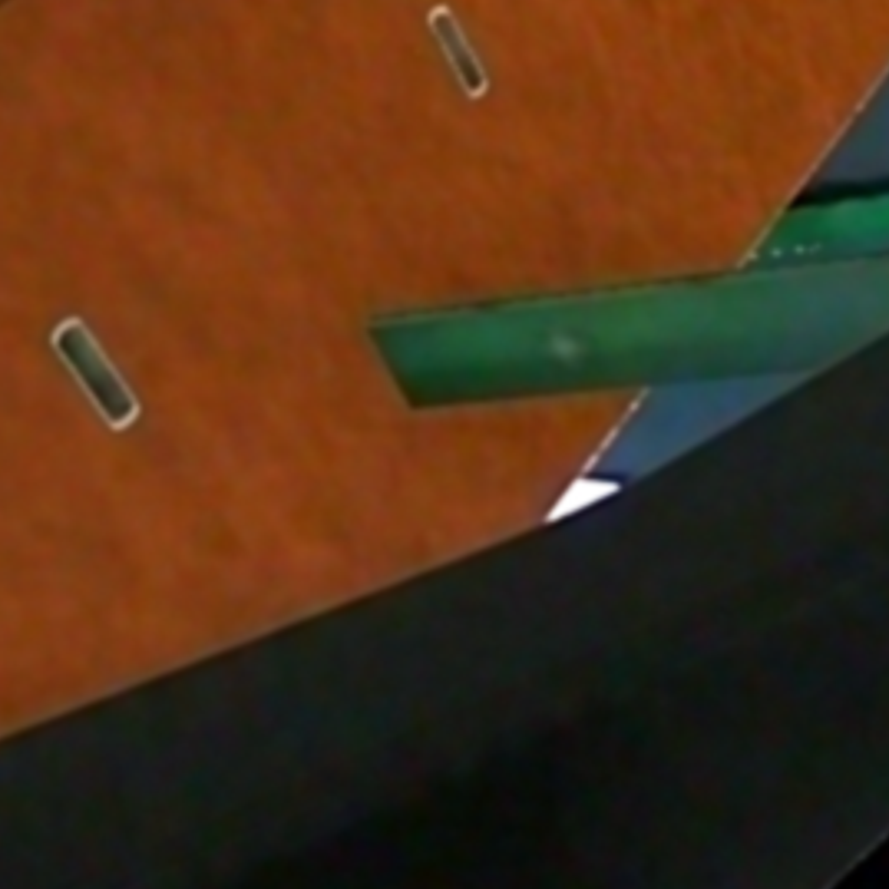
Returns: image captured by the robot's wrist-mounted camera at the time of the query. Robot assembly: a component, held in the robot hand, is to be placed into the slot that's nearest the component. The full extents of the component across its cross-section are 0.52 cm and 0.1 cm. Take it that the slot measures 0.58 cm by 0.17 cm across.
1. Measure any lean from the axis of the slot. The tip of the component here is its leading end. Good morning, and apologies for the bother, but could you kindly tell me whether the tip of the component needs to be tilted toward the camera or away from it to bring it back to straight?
Away

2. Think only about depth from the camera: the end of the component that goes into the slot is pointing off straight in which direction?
Toward the camera

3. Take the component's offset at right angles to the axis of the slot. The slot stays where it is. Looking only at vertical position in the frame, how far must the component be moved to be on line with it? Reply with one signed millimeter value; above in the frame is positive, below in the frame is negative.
+1 mm
